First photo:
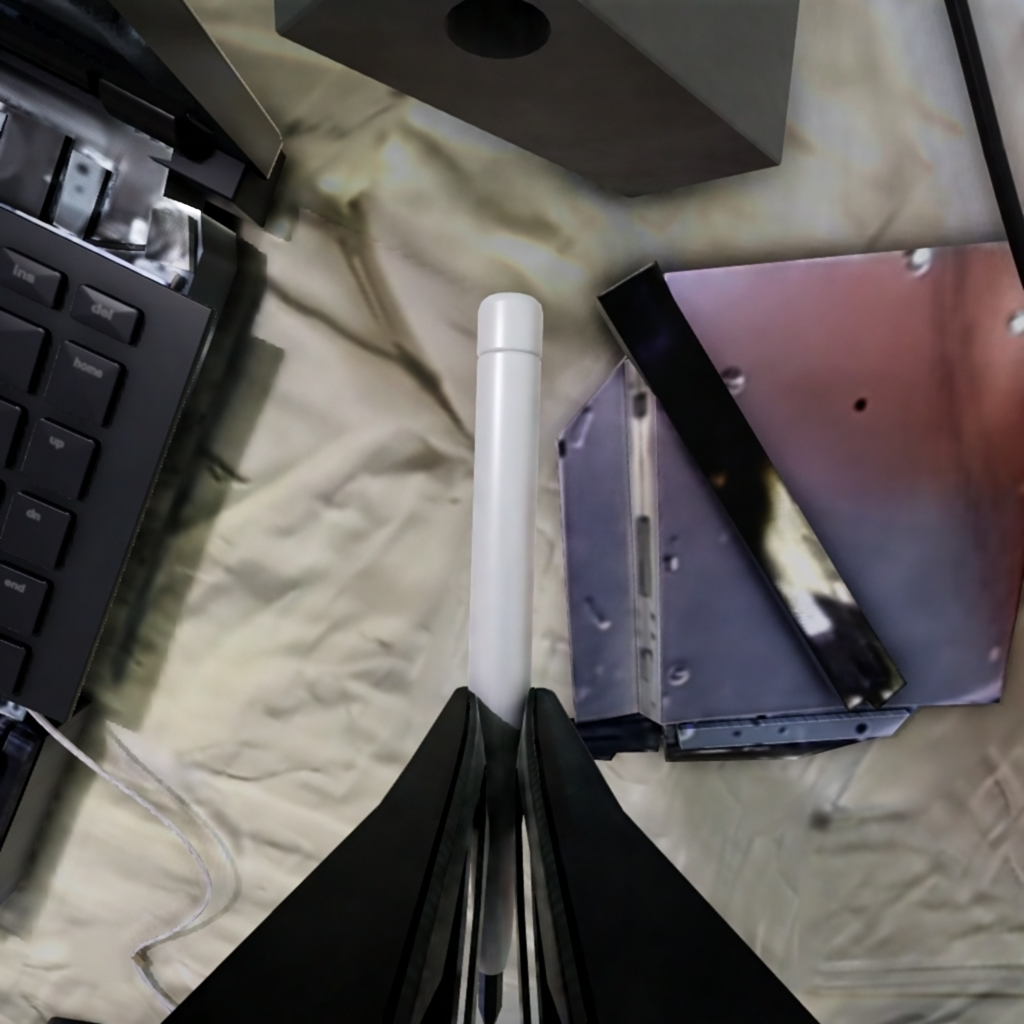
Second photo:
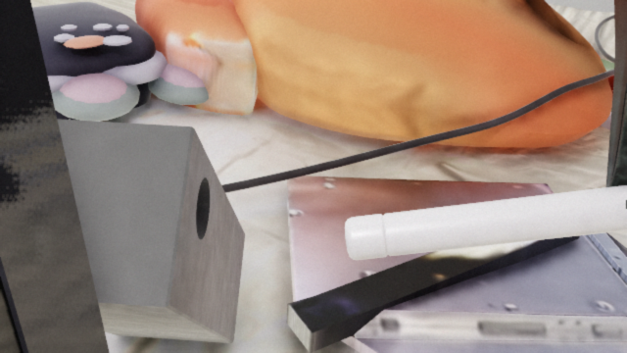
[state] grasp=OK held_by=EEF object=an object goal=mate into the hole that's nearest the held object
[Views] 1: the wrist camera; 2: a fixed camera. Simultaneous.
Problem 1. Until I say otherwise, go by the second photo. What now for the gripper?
Tilt the object's tail end 10.0° toward the bottom of the picture and 6.5° away from the viewer, pivoting on its leading end. Shift the object 5 mm toward the top of the picture and 7 mm toward the viewer. Then push it straight in.
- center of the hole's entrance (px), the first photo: [497, 29]
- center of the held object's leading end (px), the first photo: [511, 300]
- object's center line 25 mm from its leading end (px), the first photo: [506, 453]
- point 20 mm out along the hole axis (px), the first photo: [494, 187]
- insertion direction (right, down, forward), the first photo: [0.03, -0.98, -0.21]
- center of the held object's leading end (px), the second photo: [346, 239]
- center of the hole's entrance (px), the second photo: [203, 208]
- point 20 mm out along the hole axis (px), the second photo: [287, 213]
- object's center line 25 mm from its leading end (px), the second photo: [450, 227]
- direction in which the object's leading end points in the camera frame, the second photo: [-0.98, 0.12, 0.13]
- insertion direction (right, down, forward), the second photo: [-1.00, -0.06, 0.03]
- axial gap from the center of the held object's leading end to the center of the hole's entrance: 34 mm
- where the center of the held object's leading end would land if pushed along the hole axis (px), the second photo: [207, 230]
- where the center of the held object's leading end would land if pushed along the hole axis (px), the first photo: [517, 61]
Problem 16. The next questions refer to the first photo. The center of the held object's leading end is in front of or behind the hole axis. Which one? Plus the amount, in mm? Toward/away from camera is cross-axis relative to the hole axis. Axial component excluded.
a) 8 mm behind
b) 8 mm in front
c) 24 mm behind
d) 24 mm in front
a
